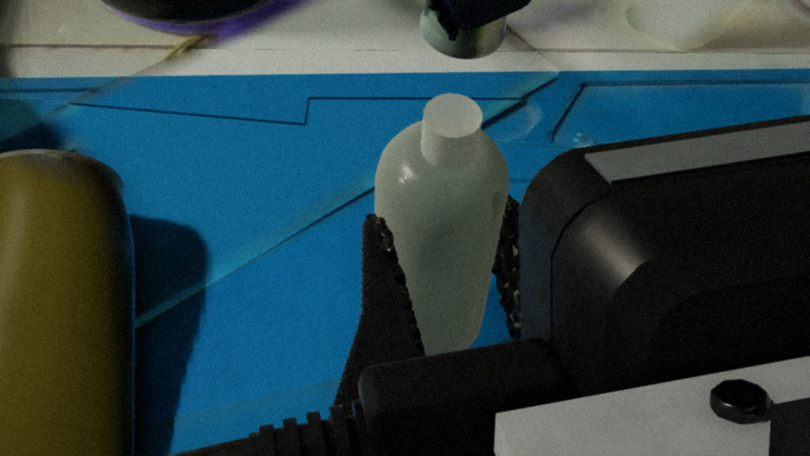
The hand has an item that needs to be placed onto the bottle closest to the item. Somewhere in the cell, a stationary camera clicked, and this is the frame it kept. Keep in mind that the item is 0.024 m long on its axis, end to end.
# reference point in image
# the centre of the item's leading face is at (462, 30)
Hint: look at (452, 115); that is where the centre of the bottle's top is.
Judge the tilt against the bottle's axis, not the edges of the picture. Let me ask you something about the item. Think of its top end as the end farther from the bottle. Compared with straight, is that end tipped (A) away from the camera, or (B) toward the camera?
A

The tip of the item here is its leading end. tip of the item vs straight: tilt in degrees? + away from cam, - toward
-3°

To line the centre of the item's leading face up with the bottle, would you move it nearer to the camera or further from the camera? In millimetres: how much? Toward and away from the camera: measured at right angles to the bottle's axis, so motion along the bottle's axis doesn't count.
Nearer, 6 mm

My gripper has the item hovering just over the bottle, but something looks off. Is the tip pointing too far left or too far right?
Too far left.

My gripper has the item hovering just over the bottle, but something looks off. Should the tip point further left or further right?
Further right.

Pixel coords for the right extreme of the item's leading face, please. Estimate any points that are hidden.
(505, 36)

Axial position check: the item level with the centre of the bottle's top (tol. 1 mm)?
No

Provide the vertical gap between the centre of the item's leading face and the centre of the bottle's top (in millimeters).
15 mm

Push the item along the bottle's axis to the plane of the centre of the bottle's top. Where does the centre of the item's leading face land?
(455, 91)
